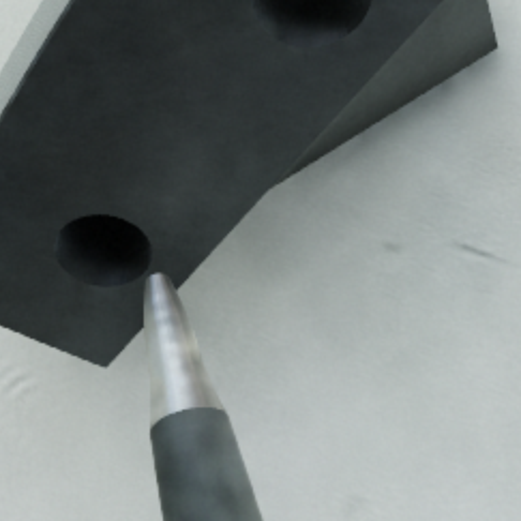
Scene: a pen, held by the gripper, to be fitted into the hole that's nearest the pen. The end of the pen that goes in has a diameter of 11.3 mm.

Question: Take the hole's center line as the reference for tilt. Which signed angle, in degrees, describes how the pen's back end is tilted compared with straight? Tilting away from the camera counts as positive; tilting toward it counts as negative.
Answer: +5°
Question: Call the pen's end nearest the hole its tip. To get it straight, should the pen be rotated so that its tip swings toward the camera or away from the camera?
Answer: Away from the camera
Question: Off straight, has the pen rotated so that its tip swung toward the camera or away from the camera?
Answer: Toward the camera
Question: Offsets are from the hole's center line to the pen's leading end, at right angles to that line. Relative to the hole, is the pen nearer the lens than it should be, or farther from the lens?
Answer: Nearer
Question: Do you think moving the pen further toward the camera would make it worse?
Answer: Yes
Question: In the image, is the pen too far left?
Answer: No
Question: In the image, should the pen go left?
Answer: Yes
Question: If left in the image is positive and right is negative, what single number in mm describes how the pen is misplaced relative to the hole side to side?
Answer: -8.3 mm
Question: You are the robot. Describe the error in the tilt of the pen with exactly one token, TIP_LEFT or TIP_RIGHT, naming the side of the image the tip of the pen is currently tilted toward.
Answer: TIP_LEFT
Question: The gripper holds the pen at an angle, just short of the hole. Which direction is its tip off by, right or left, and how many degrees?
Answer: Left, 11 degrees
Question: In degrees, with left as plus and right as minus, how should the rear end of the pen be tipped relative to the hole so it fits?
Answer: +11°
